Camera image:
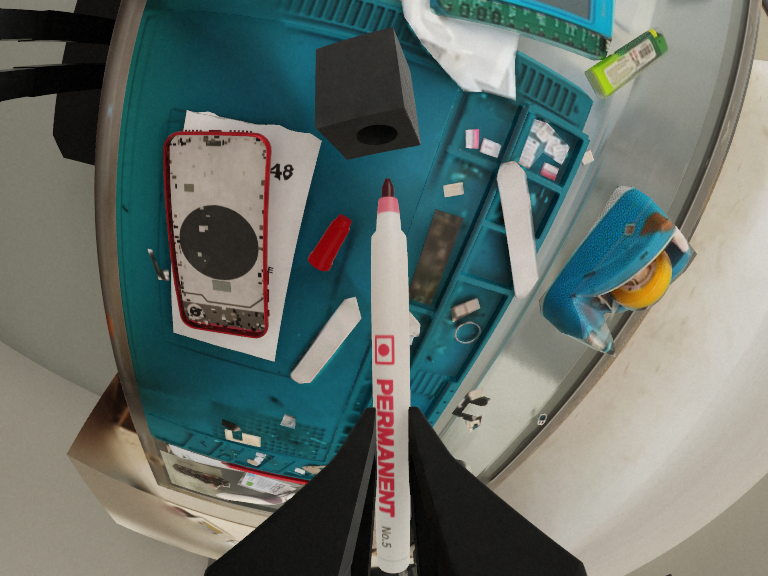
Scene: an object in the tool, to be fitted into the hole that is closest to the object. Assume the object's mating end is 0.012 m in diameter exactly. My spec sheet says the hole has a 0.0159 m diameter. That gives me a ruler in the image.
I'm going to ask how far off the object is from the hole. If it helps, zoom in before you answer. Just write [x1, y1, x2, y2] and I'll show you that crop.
[270, 70, 480, 280]
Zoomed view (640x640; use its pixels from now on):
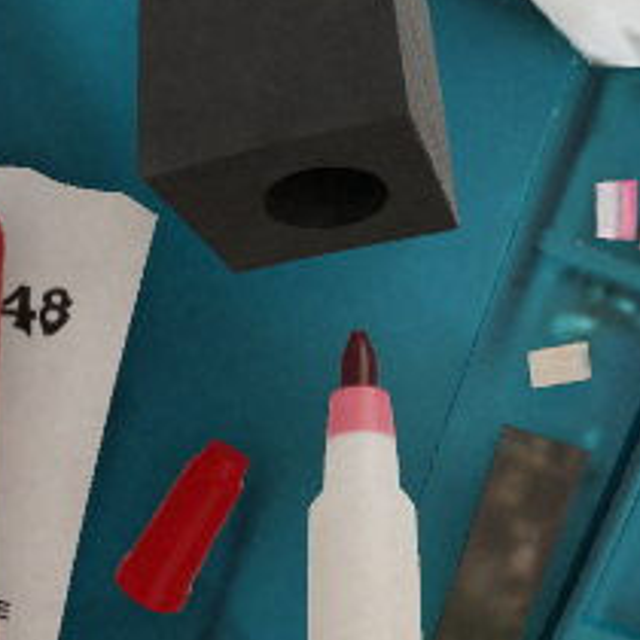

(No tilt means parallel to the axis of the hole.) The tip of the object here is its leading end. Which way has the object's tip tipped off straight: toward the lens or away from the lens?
Away from the lens, by 2°.

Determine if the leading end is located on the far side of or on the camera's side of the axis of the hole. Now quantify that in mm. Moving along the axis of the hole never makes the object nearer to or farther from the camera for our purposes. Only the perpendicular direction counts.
camera's side, 4.4 mm

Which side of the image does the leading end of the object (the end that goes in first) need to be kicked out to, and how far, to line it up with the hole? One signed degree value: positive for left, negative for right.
4°

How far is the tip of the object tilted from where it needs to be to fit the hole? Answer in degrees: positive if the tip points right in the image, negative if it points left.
+4°

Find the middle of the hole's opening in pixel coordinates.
(326, 199)

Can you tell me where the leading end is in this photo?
(358, 329)

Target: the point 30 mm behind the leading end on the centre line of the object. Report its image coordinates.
(363, 582)

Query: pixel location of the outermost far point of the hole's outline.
(329, 228)

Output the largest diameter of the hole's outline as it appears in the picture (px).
127 px

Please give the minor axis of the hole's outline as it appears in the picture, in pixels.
61 px

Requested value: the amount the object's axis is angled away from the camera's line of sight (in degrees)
65°

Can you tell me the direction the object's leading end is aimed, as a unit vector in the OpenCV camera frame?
[-0.02, -0.99, 0.11]

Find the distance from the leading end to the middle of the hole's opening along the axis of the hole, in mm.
20.5 mm

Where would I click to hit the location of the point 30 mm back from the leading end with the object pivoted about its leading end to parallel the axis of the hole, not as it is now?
(380, 583)

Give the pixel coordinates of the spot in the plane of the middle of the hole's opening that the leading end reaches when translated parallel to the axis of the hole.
(344, 179)

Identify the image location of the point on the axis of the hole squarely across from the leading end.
(338, 345)

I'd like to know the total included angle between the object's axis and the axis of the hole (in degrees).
4°
